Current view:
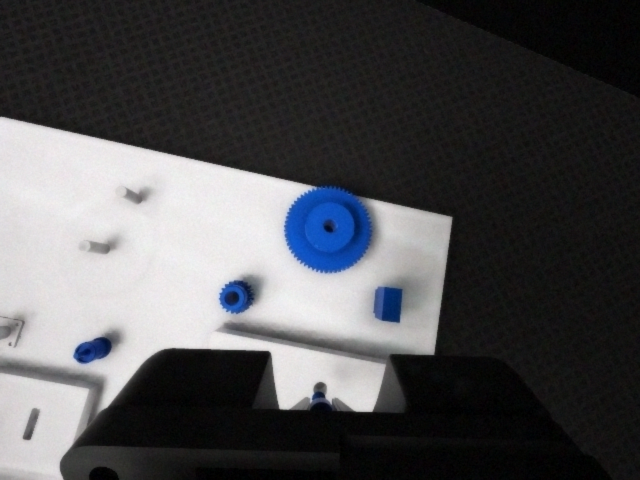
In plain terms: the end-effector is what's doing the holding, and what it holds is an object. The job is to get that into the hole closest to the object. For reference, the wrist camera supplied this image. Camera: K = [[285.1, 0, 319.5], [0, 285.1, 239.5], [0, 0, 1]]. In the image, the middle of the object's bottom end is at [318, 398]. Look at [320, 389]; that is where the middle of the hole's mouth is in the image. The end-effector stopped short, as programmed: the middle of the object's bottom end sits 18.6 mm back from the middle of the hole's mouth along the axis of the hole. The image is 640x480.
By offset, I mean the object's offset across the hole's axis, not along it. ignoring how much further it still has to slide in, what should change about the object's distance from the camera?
make it farther
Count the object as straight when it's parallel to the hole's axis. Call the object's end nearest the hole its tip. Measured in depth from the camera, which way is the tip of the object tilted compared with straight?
Away from the camera
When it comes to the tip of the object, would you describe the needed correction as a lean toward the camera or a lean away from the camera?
Toward
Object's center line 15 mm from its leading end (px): [320, 407]
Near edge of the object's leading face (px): [317, 391]
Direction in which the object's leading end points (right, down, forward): [-0.05, 0.24, 0.97]
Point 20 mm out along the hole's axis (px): [323, 402]
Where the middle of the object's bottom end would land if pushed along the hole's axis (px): [316, 386]
